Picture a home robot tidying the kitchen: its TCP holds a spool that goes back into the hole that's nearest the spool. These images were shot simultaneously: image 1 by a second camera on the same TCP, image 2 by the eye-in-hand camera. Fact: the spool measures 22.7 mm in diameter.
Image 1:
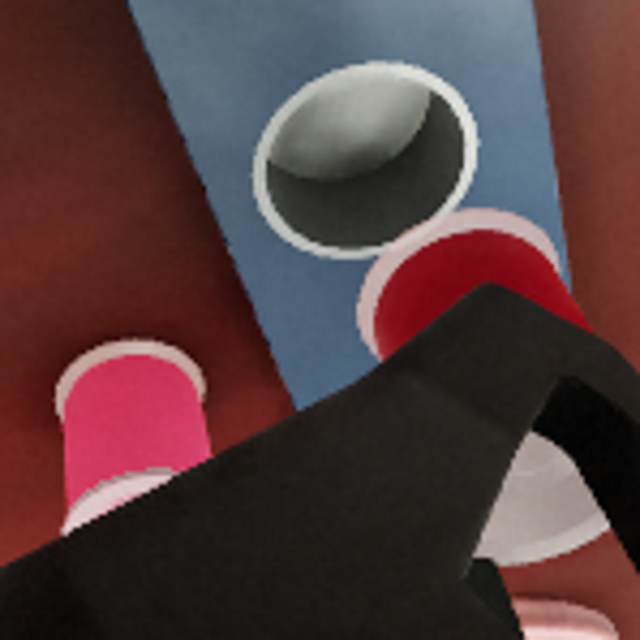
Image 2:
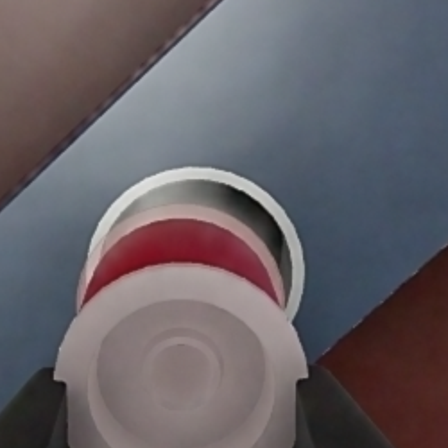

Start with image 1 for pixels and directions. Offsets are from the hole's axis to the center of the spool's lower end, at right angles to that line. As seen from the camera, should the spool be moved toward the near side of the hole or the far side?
near
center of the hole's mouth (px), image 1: (367, 167)
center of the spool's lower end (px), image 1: (458, 292)
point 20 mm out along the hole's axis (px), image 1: (410, 267)
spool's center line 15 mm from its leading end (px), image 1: (502, 389)
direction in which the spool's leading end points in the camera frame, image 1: [-0.27, -0.65, 0.72]
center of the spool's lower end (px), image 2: (180, 302)
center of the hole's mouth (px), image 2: (195, 274)
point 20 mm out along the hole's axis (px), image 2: (197, 319)
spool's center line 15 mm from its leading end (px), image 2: (180, 345)
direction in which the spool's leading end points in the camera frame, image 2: [-0.01, -0.22, 0.98]
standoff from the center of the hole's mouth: 25.2 mm
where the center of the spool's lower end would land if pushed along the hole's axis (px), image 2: (180, 249)
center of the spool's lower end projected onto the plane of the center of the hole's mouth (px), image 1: (399, 163)

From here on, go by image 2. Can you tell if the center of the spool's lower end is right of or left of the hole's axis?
left

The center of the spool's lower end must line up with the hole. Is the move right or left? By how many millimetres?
2.0 mm right

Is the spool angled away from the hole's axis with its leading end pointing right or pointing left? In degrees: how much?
0 degrees
